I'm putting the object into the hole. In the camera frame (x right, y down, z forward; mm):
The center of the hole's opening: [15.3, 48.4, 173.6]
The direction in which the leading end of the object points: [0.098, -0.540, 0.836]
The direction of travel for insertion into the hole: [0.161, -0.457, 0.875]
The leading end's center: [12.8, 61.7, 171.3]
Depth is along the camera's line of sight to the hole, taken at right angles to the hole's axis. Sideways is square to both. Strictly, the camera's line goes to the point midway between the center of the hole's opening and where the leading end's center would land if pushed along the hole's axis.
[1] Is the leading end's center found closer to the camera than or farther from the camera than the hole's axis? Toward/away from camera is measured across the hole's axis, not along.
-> farther
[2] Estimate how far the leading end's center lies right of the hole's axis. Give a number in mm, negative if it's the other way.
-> -0.6
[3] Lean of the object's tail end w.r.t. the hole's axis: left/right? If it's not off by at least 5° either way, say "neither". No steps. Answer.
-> neither
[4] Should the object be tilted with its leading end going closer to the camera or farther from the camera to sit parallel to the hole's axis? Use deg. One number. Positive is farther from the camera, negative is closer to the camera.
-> +5
